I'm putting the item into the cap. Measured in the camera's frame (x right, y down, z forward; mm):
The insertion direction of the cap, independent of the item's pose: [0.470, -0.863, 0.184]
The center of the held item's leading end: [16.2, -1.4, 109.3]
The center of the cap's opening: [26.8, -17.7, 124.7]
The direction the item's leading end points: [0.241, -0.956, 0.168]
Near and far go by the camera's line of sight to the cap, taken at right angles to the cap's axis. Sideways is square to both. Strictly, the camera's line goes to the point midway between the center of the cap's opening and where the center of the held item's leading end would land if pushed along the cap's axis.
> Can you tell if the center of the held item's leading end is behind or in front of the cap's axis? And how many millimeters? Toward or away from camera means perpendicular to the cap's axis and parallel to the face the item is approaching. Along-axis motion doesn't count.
11.6 mm in front
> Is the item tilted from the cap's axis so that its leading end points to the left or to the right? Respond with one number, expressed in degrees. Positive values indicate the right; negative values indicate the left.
-14.0
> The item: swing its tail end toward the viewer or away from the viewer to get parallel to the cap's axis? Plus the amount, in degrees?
2.4° toward
